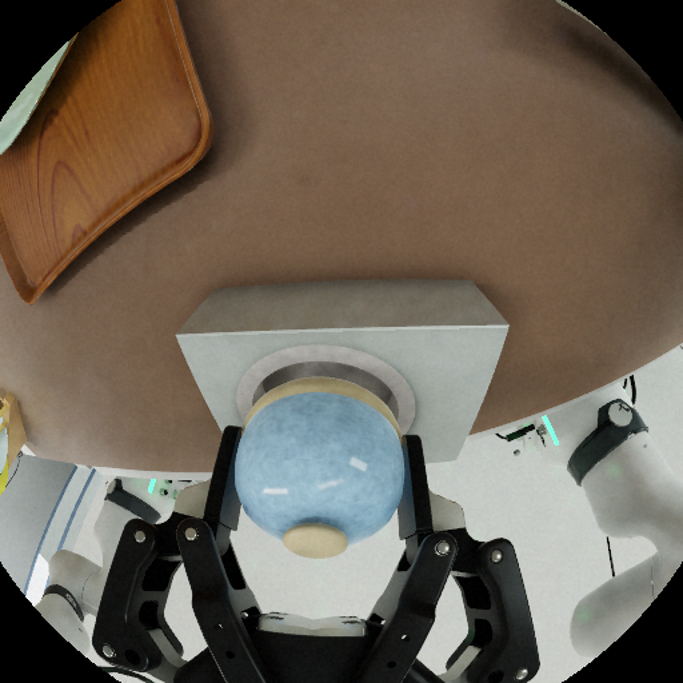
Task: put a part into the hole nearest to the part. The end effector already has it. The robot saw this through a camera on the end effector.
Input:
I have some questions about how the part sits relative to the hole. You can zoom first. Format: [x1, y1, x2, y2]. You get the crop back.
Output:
[130, 280, 450, 600]
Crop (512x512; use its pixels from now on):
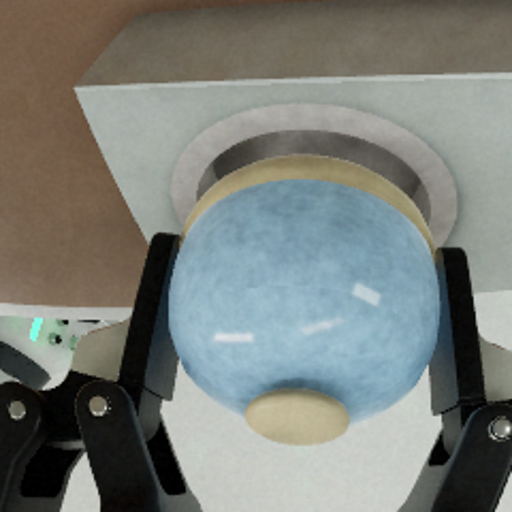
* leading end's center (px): x=307, y=256
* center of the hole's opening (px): x=312, y=220
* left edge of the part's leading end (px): x=191, y=243
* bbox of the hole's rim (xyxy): [196, 129, 429, 281]
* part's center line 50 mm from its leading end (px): x=296, y=424
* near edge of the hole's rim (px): x=320, y=130
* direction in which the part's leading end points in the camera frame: [-0.01, -0.34, 0.94]
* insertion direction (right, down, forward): [0.02, -0.58, 0.82]
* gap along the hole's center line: 12.5 mm
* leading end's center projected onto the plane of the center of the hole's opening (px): x=310, y=220
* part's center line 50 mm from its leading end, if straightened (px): x=292, y=445
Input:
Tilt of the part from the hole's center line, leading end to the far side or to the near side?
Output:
far side
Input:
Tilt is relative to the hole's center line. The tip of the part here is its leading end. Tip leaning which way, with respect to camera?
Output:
Away from the camera.
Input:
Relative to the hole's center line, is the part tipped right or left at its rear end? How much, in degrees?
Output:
right, 0.5°
